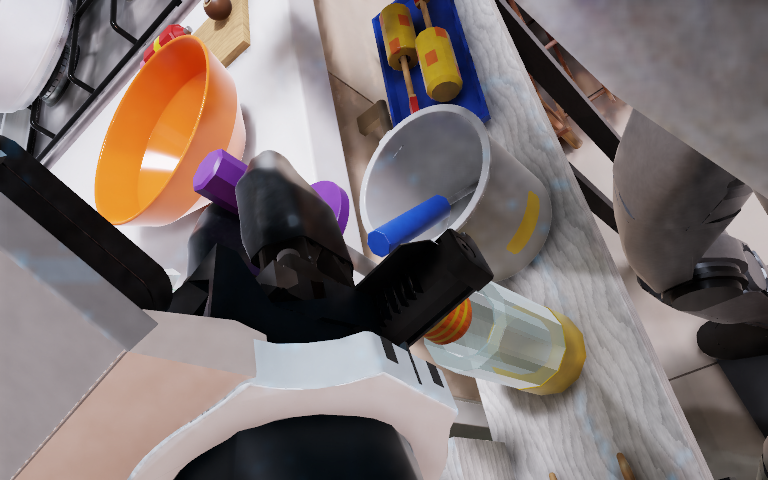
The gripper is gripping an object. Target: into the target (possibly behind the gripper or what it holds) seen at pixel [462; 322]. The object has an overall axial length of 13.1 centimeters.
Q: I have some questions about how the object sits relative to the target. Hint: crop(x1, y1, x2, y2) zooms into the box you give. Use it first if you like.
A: crop(240, 170, 510, 440)
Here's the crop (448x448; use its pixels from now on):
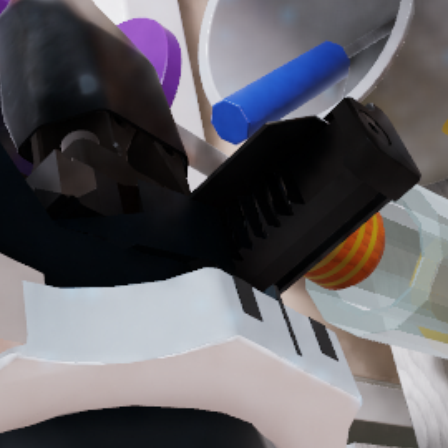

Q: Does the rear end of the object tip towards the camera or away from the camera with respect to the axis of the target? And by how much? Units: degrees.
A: away, 8°

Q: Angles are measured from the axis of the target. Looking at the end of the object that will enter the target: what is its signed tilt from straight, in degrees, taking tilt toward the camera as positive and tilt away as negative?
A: 8°

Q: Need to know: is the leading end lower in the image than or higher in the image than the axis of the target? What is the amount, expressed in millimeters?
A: lower, 0.7 mm

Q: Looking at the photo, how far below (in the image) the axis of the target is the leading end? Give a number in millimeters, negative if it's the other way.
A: 0.7

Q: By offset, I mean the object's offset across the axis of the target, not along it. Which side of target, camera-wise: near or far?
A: Near.

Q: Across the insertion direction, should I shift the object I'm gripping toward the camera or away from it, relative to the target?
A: I should shift it away from the camera.

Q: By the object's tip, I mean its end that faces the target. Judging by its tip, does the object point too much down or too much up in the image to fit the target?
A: down

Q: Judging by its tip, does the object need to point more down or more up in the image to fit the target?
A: up
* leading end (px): (353, 249)
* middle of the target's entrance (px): (368, 252)
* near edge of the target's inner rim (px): (419, 270)
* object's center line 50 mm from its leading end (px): (228, 172)
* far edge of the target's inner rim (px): (322, 236)
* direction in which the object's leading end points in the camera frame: [0.68, 0.45, 0.58]

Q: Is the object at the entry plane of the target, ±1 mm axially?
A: no
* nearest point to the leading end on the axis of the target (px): (341, 242)
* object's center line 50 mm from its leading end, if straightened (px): (234, 206)
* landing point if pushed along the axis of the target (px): (380, 259)
